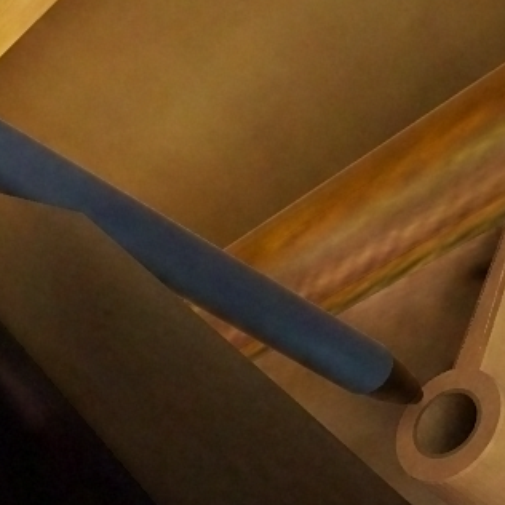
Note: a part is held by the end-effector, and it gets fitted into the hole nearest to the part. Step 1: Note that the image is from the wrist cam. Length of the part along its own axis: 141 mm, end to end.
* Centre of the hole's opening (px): (446,422)
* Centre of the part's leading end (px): (416,396)
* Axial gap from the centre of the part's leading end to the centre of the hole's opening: 3 mm
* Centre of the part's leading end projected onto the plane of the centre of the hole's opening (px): (429,406)
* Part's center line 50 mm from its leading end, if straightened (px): (188,224)

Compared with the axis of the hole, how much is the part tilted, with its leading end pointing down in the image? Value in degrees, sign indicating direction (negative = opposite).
-5

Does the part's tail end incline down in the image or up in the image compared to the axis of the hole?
Down

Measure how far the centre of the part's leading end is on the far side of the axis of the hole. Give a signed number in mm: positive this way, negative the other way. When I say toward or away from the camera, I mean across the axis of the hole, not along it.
+6

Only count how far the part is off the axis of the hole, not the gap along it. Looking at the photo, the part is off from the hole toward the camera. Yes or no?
No

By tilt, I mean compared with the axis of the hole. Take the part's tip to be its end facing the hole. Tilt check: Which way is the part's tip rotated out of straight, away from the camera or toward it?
The tip is rotated 12° away from the camera.

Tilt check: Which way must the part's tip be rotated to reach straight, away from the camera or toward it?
The tip must be rotated 12° toward the camera.
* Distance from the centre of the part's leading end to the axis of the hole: 6 mm
